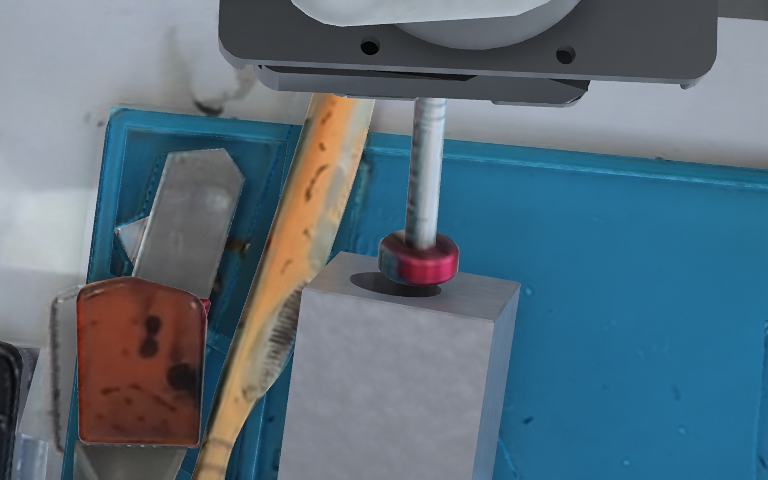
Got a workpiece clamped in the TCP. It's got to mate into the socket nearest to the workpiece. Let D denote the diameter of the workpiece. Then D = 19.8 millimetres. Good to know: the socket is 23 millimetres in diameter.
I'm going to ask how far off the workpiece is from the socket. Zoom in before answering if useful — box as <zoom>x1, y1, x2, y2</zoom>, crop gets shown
<zoom>320, 0, 660, 340</zoom>
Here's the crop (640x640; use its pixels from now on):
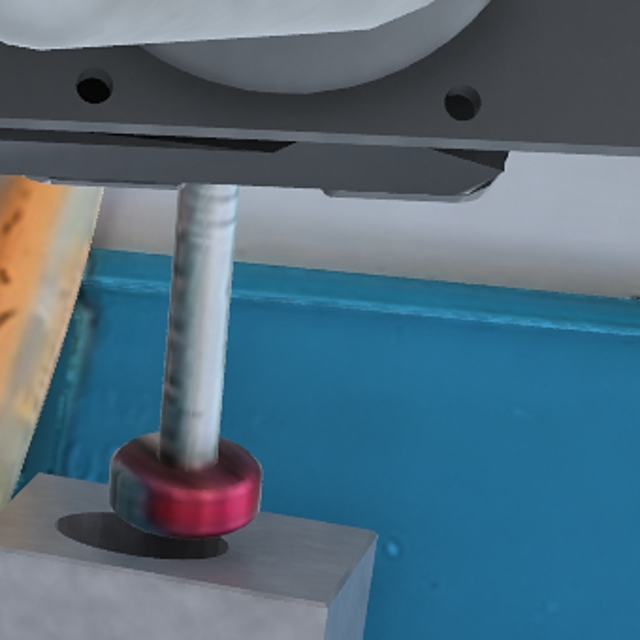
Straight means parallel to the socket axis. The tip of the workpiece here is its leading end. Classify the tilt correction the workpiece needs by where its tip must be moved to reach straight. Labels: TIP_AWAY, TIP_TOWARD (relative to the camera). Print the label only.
TIP_TOWARD
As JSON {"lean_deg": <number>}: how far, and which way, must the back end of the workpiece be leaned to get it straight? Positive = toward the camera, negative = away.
{"lean_deg": -13}
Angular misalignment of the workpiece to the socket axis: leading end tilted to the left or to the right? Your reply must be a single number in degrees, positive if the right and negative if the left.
3
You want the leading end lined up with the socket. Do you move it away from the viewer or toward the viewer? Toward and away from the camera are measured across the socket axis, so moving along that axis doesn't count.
toward
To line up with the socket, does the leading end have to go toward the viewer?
yes
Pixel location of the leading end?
(183,508)
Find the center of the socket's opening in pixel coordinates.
(142,535)
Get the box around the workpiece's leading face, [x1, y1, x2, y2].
[107, 475, 259, 542]
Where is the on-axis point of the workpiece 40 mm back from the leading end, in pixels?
(205,228)
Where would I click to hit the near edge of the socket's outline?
(139,556)
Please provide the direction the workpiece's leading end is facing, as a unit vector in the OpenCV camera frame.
[-0.07, 0.90, 0.43]
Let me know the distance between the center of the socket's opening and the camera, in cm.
75.6 cm
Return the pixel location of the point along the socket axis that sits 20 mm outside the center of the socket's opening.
(162,387)
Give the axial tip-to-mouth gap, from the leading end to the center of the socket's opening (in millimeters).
3.9 mm
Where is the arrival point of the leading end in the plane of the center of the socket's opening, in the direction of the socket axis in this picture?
(179,537)
